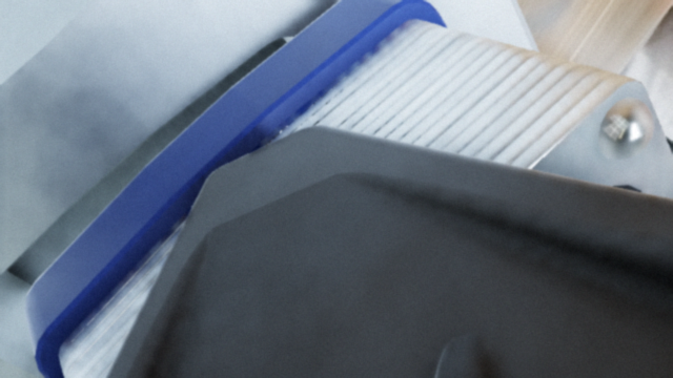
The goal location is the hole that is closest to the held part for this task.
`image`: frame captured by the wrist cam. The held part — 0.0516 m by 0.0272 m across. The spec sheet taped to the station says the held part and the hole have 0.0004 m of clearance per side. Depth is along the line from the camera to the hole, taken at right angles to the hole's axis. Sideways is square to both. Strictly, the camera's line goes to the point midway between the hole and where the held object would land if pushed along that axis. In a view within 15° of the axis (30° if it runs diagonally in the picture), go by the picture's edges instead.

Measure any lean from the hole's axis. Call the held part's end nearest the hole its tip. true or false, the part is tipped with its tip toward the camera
false
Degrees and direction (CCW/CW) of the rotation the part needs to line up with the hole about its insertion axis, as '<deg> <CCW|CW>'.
2 CCW
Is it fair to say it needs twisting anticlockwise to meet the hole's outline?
Yes
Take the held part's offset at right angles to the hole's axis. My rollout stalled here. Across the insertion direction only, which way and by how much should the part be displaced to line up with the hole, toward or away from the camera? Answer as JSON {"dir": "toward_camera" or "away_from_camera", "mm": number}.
{"dir": "away_from_camera", "mm": 4.3}
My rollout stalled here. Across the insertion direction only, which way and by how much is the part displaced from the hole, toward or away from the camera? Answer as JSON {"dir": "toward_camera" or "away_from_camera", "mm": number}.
{"dir": "toward_camera", "mm": 4.3}
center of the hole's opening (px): (188,233)
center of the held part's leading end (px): (258,202)
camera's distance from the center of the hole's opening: 9.4 cm
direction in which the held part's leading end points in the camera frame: [-0.46, -0.34, 0.82]
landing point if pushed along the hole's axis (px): (237,172)
